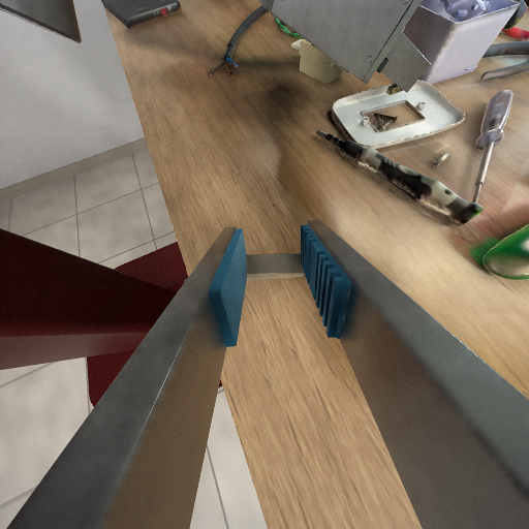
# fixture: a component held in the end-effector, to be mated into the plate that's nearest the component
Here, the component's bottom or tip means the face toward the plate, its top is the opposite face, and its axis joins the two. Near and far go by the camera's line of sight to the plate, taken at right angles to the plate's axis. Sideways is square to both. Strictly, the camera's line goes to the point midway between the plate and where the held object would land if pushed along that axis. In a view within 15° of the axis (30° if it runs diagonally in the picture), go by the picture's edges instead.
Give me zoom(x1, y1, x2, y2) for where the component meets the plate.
zoom(249, 0, 529, 280)
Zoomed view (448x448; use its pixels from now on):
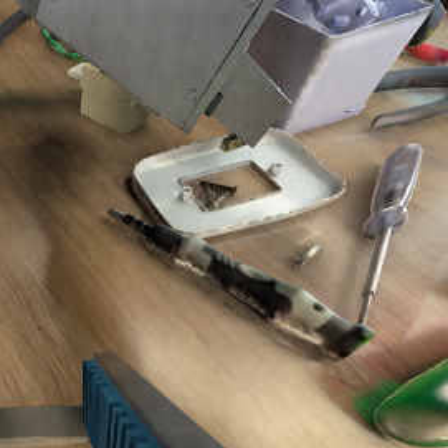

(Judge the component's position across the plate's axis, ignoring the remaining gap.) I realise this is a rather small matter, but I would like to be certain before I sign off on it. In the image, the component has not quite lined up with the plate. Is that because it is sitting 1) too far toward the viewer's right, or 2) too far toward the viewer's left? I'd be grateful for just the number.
2

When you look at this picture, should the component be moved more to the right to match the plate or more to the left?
right

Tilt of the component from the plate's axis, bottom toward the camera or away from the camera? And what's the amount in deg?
Away, 5°

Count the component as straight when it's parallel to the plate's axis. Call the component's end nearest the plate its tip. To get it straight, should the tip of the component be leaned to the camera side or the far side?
Lean it 5° to the camera side.

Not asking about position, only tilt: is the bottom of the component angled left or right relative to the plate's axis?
Right

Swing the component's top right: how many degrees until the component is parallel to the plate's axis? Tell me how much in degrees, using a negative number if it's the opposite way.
8

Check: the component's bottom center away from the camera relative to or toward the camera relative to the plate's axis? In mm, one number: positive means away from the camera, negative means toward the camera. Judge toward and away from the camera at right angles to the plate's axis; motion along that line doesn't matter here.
16.8

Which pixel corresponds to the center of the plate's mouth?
(233, 176)

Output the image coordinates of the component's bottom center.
(237, 145)

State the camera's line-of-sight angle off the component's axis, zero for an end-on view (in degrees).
62°

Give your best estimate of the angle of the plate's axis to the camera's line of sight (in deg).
64°

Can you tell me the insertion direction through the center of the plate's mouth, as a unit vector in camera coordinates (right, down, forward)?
[0.06, 0.35, 0.94]

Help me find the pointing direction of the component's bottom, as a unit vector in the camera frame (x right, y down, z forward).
[0.22, 0.33, 0.92]

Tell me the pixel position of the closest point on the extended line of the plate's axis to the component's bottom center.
(242, 161)

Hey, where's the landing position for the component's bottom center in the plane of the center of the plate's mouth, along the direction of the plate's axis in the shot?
(228, 161)
